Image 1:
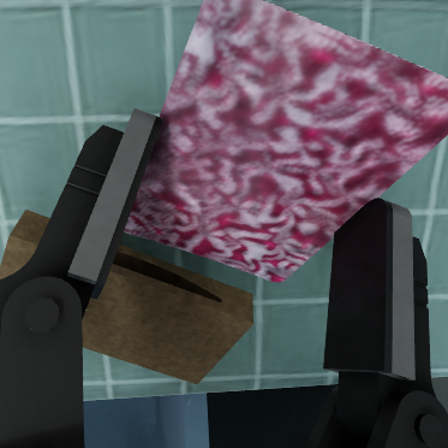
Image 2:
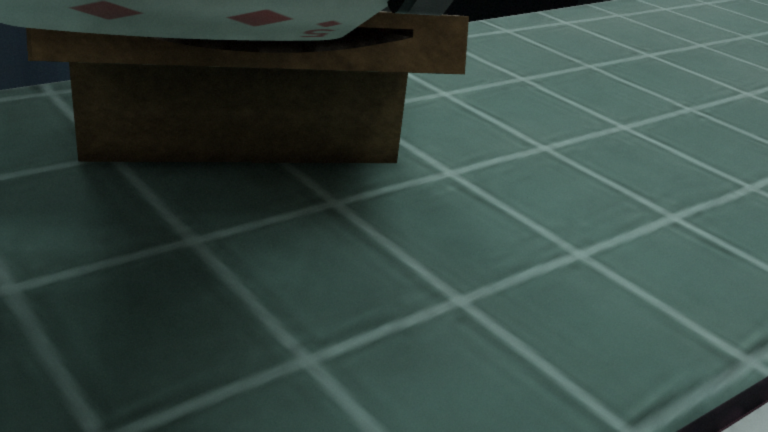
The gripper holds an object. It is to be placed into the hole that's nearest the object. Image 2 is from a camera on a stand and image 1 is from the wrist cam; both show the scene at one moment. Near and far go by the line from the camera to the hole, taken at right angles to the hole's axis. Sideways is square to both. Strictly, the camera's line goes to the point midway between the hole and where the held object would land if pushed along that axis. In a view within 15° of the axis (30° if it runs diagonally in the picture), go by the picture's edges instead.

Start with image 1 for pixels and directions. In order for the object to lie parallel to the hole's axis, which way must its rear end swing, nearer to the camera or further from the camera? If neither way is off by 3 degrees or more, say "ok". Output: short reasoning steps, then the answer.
Leading end at x=200, y=256
50 mm back along its center line: x=268, y=161
If it were straight, that would be at x=280, y=140
The difference has a component of 19.7 px nearer to the camera
At about 1.88 px/mm, that's 19.7 / 1.88 = 10.5 mm
Its rear end leans asin(10.5 / 50) = 12° that way, so its leading end points further from the camera
Answer: Further
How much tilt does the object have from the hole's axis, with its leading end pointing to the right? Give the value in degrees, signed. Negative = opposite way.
0
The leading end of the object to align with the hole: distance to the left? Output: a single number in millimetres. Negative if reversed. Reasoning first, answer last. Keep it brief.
Leading end at x=200, y=256, hole at x=140, y=266
Gap along the axis ≈ 14.9 mm
Pushed straight in, it lands at x=181, y=283
Its miss has a component of 43.6 px to the right
Scale that way ≈ 2.98 px/mm
Offset = 43.6 / 2.98 = 14.6 mm
Answer: 14.6
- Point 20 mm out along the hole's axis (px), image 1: x=162, y=228
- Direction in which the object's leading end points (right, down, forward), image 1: [-0.33, 0.64, 0.69]
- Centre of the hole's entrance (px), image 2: x=261, y=37
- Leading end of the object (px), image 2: x=179, y=34
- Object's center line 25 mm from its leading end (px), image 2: x=186, y=6
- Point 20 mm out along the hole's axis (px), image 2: x=269, y=43
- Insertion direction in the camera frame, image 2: [-0.22, -0.25, 0.94]
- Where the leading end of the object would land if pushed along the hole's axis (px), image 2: x=181, y=31
